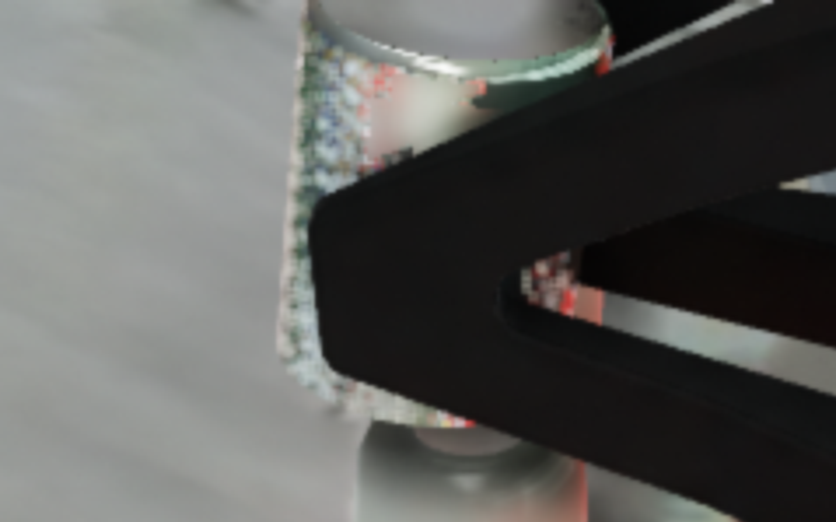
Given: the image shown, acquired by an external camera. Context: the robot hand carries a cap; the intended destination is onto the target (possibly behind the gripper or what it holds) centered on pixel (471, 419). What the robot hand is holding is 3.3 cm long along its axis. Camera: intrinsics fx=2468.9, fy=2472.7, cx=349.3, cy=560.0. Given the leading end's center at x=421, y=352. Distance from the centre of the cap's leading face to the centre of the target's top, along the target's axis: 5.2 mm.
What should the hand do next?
Swing the cap's top 5° left, pivoting on its leading end. Shift the cap 5 mm right and 3 mm towards the camera. Then guide it straight on.
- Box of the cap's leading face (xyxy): [276, 284, 565, 427]
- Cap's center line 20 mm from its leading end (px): x=444, y=143
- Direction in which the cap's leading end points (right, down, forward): [-0.08, 0.83, 0.56]
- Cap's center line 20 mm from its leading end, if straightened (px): x=424, y=140
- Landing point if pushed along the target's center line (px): x=420, y=403
